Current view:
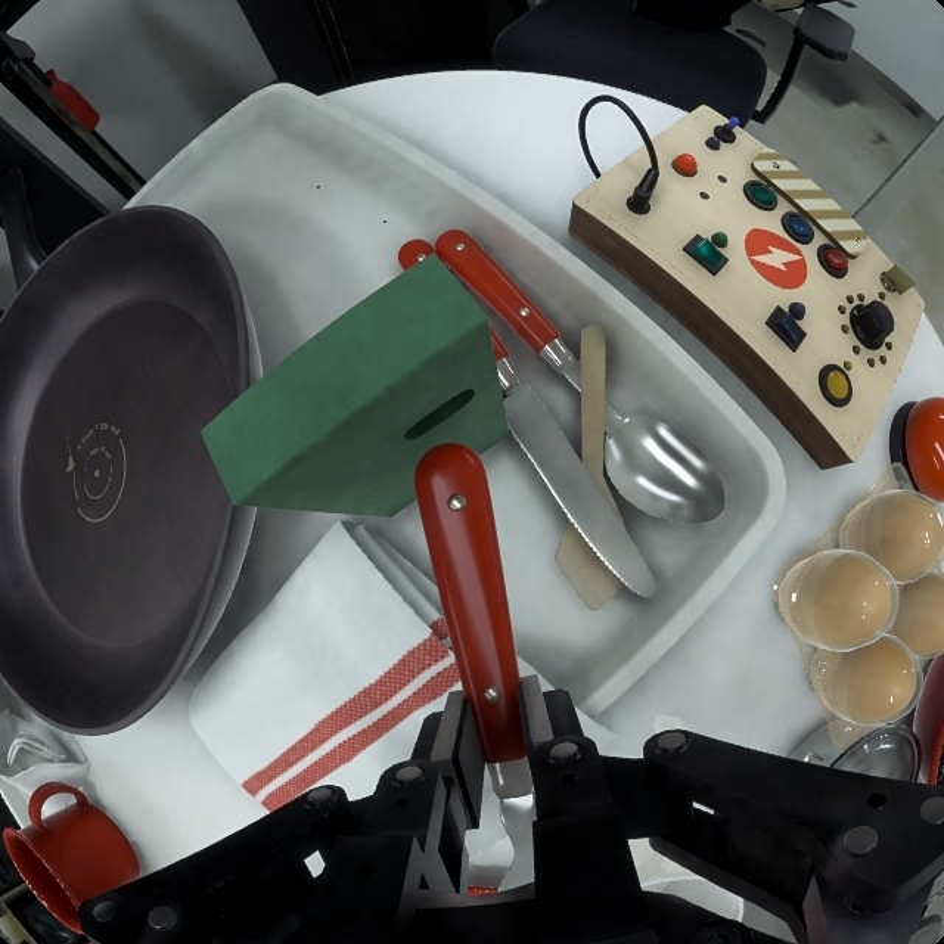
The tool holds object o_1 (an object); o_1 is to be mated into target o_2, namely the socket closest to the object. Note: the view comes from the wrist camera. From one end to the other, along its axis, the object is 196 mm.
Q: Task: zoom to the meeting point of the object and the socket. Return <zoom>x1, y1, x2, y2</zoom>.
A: <zoom>320, 300, 740, 720</zoom>
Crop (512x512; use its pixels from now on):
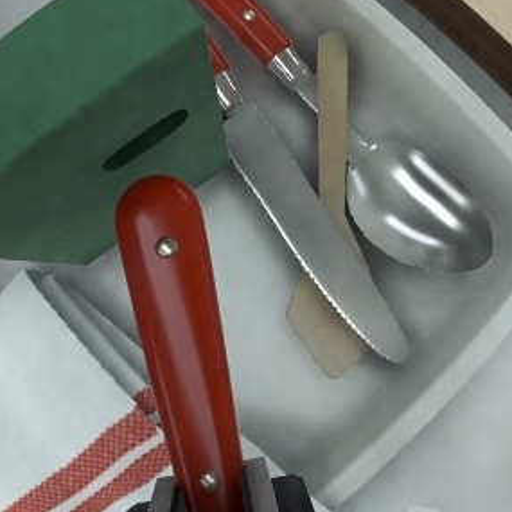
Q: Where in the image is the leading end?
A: (150, 176)
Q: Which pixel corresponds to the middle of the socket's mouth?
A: (146, 140)
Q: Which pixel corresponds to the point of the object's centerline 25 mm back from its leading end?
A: (172, 288)
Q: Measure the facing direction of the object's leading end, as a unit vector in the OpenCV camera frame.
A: [-0.20, -0.96, 0.19]
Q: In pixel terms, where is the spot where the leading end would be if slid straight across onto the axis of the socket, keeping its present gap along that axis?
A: (163, 165)
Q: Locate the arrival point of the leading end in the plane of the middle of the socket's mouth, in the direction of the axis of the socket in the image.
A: (133, 152)
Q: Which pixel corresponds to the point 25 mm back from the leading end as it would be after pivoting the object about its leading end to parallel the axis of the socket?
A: (214, 270)
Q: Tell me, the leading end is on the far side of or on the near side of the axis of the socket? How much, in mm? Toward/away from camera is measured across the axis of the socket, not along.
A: 1.6 mm to the far side
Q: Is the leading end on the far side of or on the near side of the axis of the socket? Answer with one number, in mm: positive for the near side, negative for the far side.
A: -1.6
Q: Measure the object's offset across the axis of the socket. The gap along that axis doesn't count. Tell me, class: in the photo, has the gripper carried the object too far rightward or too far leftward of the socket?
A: It has carried it too far leftward.
